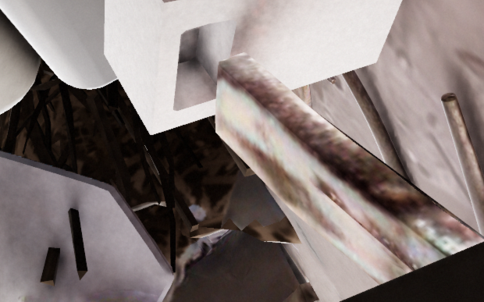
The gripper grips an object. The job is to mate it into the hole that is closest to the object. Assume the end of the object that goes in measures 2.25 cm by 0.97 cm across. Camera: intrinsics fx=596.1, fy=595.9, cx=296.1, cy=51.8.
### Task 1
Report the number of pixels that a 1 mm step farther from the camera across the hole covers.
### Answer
2.5
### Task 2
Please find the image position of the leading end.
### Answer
(227, 89)
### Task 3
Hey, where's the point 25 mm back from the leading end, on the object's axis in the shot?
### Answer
(294, 147)
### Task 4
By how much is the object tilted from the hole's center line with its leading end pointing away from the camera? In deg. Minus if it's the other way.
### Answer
2
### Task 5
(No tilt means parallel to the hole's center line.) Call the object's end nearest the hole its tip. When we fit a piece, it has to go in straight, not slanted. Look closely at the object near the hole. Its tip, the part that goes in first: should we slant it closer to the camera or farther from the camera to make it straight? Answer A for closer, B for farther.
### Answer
A
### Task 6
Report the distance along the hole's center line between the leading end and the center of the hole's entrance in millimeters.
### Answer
3.0 mm
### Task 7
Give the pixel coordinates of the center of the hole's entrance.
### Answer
(204, 66)
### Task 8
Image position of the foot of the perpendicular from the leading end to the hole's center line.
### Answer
(209, 74)
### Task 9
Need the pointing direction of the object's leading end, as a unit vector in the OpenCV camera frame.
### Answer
[-0.68, -0.50, 0.54]
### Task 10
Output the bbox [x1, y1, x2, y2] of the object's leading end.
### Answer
[211, 52, 245, 124]
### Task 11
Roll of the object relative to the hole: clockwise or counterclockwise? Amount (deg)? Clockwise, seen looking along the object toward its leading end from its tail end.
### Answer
1° clockwise
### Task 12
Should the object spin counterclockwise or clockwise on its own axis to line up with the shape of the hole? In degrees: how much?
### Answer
1° counterclockwise
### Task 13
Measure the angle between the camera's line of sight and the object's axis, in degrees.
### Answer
54
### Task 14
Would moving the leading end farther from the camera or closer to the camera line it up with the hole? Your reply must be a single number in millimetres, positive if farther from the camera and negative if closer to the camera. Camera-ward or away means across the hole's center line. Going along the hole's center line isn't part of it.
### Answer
-9.4
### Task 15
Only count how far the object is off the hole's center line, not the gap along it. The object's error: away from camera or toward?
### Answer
Away from the camera.
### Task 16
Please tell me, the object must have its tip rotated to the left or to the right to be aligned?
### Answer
To the right.
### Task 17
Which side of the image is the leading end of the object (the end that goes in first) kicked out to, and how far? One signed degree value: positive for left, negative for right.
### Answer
11°
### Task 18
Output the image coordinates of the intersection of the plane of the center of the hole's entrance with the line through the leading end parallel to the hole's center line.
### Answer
(221, 81)
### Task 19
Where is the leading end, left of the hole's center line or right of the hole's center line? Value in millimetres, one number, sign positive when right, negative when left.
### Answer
1.4
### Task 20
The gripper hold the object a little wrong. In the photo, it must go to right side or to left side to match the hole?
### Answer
Left side
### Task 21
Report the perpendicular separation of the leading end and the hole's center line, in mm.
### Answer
9.5
